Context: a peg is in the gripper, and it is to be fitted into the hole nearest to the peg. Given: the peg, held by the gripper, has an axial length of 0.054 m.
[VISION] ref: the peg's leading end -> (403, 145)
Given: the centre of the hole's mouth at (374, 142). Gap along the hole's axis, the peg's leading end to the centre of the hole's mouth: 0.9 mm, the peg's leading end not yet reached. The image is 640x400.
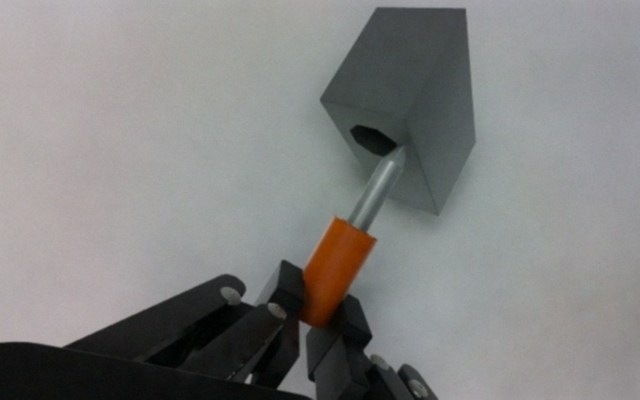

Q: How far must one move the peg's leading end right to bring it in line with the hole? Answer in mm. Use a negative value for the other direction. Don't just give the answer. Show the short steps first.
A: Leading end at (403, 145), hole at (374, 142)
Gap along the axis ≈ 0.9 mm
Pushed straight in, it lands at (404, 142)
Its miss has a component of 26.0 px right
Scale that way ≈ 3.47 px/mm
Offset = 26.0 / 3.47 = 7.5 mm
So: -7.5
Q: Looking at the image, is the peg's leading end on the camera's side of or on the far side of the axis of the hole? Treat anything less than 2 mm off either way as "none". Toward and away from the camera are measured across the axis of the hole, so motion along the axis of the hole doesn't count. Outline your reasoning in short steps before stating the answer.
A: Leading end at (403, 145), hole at (374, 142)
Gap along the axis ≈ 0.9 mm
Pushed straight in, it lands at (404, 142)
Its miss has a component of 14.2 px towards the camera
Scale that way ≈ 1.47 px/mm
Offset = 14.2 / 1.47 = 9.7 mm
So: camera's side
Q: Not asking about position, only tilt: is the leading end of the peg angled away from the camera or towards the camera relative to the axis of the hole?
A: towards
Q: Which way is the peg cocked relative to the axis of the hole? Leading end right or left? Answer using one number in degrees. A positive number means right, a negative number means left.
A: 1
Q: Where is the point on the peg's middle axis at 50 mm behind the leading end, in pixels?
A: (312, 301)
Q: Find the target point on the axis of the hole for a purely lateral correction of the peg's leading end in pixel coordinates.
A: (373, 145)
